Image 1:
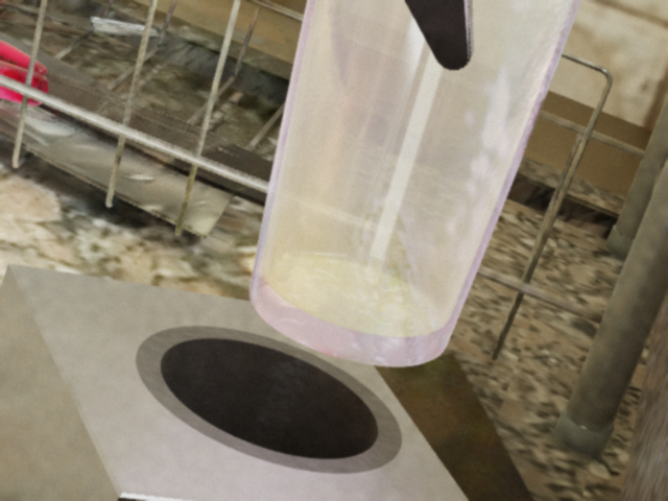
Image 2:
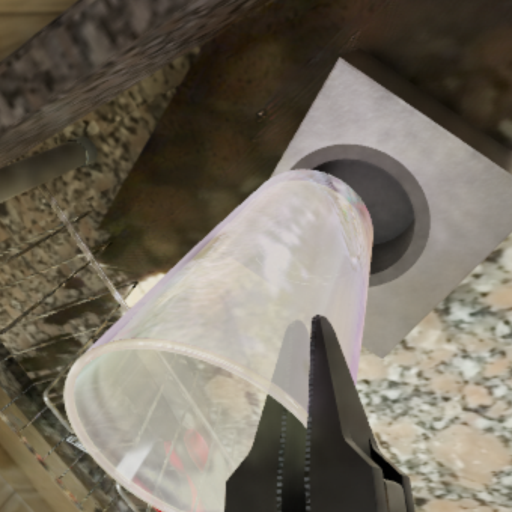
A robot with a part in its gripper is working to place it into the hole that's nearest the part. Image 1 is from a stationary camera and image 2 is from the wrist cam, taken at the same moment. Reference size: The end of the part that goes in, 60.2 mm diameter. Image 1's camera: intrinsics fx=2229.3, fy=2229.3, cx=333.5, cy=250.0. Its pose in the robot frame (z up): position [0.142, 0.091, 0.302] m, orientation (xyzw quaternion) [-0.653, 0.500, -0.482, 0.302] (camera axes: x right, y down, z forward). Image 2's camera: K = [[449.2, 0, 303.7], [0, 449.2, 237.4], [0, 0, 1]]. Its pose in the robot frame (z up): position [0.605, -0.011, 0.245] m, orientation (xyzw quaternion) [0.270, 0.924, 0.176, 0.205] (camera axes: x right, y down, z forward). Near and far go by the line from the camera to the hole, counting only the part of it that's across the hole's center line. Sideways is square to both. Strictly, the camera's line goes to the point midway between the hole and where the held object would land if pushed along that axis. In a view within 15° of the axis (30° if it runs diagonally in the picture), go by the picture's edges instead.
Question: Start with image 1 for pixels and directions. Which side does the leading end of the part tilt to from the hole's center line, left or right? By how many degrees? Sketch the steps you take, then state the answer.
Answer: Leading end at (346, 322)
50 mm back along its center line: (396, 151)
If it were straight, that would be at (409, 156)
The difference has a component of 13.7 px left
At about 3.83 px/mm, that's 13.7 / 3.83 = 3.6 mm
Its rear end leans asin(3.6 / 50) = 4° that way, so its leading end points right
So: 4° right
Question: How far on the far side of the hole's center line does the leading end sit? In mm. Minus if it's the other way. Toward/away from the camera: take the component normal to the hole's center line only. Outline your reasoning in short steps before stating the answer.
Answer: Image 1: leading end at (346, 322), hole at (270, 396)
Image 2: leading end at (310, 227), hole at (349, 221)
Let g be the gap along the axis, d the offset away from image 1's camera, and s the offset to the right in image 1
s ≈ 12.2 mm
In image 1 it looks 25.8 mm out along the axis: 0.91 g + 0.42 d = 25.8
In image 2 it looks -14.1 mm across the axis (right is positive): -0.62 d - 0.78 s = -14.1
Solving: g = 24.9 mm, d = 7.4 mm
So: +7.4
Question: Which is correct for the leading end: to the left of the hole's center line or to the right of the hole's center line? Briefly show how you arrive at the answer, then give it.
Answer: Leading end at (346, 322), hole at (270, 396)
Gap along the axis ≈ 25.1 mm
Pushed straight in, it lands at (316, 401)
Its miss has a component of 44.8 px right
Scale that way ≈ 3.69 px/mm
Offset = 44.8 / 3.69 = 12.1 mm
So: Right
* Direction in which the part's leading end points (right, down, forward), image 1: [-0.26, 0.90, 0.34]
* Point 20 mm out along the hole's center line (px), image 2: (340, 239)
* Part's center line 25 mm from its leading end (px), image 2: (294, 257)
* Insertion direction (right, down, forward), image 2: [0.28, -0.44, 0.85]
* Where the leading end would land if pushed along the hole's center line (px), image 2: (324, 205)
